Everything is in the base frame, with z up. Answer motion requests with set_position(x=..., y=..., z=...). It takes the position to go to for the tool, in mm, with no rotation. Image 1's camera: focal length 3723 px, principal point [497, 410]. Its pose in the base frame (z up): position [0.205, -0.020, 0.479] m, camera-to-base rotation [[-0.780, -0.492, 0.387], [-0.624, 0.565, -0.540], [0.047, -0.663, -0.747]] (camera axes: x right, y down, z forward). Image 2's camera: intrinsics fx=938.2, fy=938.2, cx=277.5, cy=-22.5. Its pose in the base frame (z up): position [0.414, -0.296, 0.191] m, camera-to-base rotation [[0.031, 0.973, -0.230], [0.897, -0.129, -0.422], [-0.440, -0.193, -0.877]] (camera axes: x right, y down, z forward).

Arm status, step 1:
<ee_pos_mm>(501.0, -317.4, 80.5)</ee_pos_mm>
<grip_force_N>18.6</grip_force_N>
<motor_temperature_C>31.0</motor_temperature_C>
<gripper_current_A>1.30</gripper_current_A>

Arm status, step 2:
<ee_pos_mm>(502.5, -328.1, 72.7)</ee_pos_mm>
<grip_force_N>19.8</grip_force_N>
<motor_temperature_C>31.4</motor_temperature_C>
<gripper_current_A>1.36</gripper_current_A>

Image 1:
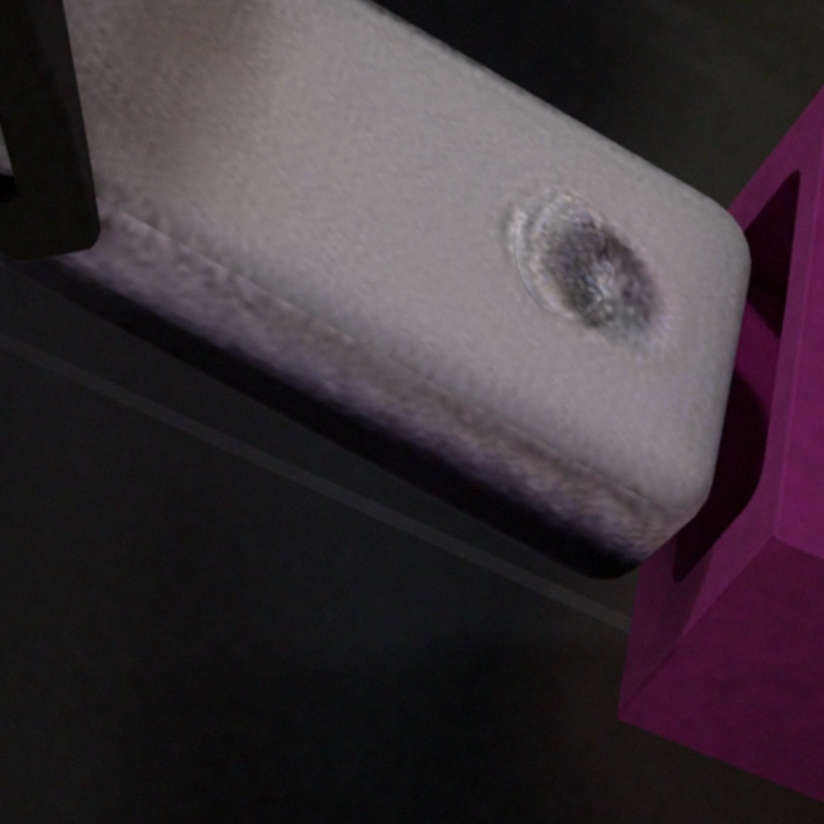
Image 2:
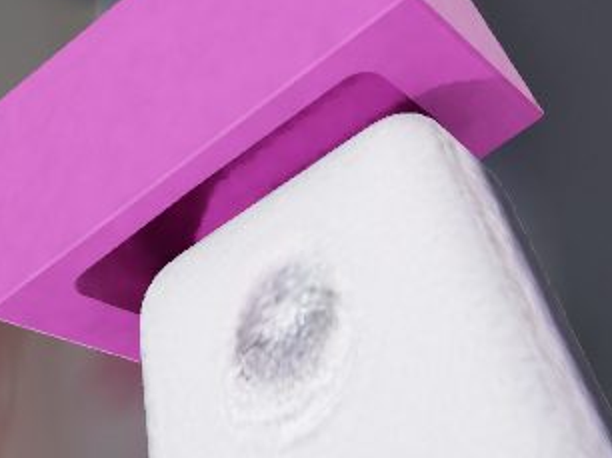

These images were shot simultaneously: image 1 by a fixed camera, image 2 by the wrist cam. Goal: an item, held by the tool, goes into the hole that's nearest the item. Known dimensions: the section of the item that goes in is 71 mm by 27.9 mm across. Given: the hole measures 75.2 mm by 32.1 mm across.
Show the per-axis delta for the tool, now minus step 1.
(1.5, -10.7, -7.8)
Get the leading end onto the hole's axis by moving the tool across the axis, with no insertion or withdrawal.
set_position(x=503.9, y=-335.1, z=78.3)
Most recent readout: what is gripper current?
1.36 A
